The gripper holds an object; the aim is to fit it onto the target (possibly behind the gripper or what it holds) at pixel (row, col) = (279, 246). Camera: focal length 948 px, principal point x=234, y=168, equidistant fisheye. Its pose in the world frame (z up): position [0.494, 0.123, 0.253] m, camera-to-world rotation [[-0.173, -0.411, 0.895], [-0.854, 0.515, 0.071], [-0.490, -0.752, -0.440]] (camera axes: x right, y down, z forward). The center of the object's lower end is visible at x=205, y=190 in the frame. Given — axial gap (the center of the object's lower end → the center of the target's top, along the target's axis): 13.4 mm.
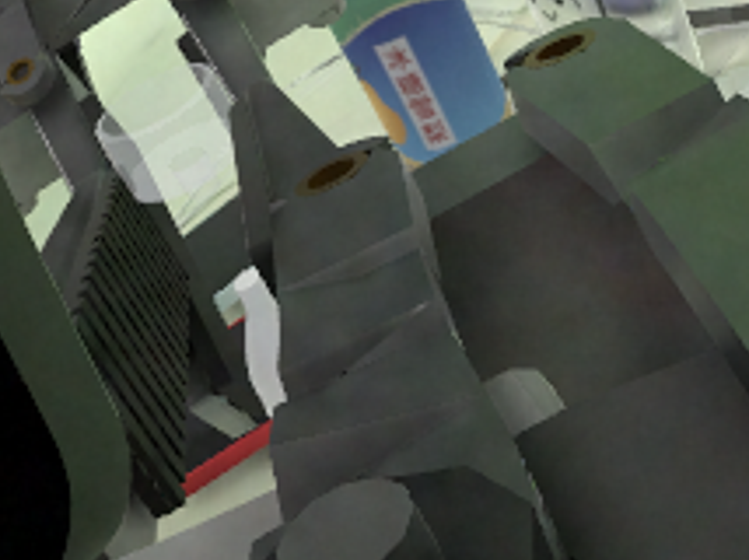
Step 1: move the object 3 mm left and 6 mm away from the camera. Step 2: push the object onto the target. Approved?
No. That move goes the wrong way. Swing the object's top 3° left, pivoting on its lower end. Move the object 3 mm left and 6 mm towards the camera. Then guide it straight on.

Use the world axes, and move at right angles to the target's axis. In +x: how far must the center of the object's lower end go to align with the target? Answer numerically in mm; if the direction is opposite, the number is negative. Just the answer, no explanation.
-6

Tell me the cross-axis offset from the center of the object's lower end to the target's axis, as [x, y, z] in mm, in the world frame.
[-6.5, 1.7, 0.0]

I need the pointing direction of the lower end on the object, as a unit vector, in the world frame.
[0.01, 0.06, -1.00]

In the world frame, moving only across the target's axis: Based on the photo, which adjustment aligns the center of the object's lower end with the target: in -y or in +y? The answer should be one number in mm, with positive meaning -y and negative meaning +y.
-2
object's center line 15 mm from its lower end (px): x=158, y=110
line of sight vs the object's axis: 63°
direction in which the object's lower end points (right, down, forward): [0.43, 0.78, 0.46]
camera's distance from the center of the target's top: 14.4 cm
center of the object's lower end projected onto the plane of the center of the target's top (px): x=248, y=253
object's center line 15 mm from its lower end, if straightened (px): x=153, y=113
